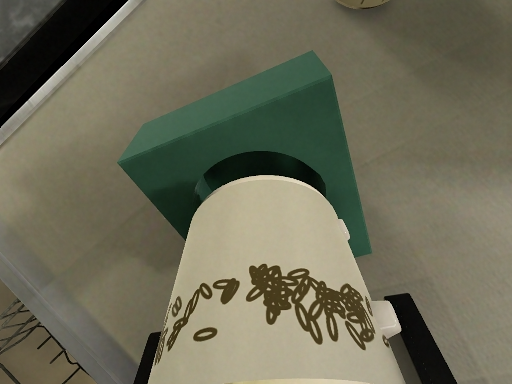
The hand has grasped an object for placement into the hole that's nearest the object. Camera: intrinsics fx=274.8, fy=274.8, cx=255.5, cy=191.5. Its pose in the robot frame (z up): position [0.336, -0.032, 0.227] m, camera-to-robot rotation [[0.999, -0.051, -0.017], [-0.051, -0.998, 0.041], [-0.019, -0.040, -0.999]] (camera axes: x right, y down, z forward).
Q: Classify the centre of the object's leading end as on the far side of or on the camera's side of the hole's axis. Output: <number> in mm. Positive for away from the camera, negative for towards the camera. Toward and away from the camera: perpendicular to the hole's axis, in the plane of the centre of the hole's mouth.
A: -5
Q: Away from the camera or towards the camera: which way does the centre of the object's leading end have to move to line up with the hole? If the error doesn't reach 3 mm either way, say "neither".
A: away
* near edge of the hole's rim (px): (257, 149)
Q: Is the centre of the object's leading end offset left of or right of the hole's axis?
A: right
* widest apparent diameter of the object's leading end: 135 px
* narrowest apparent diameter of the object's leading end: 91 px
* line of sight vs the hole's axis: 42°
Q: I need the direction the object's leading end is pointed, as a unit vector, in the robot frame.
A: [0.00, 0.69, -0.72]
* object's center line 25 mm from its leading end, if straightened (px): (266, 275)
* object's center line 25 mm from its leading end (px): (266, 276)
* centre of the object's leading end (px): (263, 225)
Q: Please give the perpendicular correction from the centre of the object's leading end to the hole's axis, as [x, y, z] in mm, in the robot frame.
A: [-1.1, -3.9, -3.4]
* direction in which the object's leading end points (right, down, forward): [-0.03, -0.66, 0.75]
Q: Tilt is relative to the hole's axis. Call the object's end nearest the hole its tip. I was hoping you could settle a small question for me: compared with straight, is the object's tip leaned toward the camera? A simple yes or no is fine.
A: Yes
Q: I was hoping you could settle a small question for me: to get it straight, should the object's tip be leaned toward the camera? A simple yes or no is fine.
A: No
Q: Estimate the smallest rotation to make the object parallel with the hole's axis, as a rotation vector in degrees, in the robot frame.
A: [-2, 0, 0]
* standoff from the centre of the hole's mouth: 17 mm
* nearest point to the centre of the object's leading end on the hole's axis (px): (261, 234)
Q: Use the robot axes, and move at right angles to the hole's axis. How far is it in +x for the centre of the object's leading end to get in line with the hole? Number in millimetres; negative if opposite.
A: -1
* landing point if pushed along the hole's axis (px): (262, 200)
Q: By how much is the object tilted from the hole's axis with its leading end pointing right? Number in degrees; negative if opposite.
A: 0
